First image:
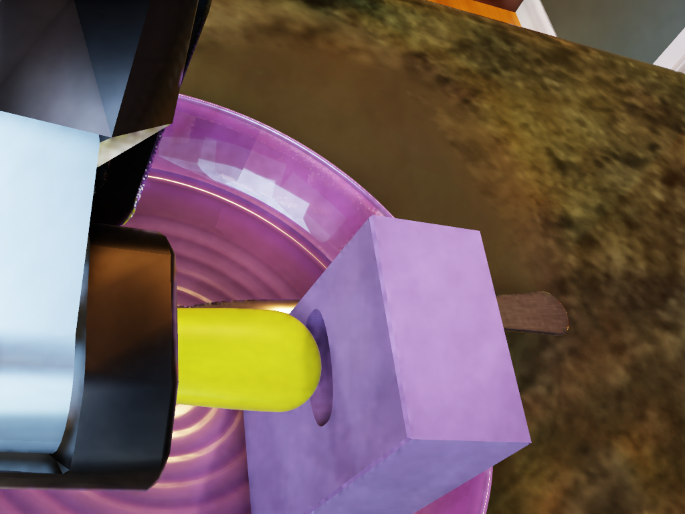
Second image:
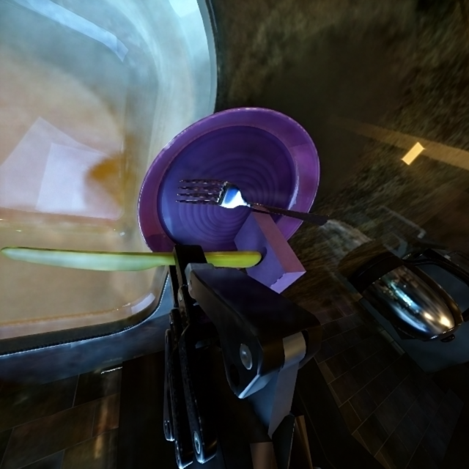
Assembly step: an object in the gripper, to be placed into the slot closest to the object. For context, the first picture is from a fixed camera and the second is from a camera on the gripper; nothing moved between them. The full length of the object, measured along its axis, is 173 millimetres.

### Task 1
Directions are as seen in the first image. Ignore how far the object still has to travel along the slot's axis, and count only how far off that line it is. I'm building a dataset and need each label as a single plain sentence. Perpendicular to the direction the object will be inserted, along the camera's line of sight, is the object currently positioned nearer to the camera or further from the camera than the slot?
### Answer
It is positioned nearer to the camera.
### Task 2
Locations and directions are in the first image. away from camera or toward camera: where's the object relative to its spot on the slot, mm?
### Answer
toward camera, 4 mm
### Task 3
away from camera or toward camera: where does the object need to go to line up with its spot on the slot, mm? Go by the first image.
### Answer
away from camera, 4 mm
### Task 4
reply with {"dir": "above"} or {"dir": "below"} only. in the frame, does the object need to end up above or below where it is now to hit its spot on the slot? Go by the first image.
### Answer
{"dir": "below"}
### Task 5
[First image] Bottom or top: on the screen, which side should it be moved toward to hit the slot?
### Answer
bottom
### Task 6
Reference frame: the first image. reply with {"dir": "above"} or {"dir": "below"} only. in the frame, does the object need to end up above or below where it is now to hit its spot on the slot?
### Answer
{"dir": "below"}
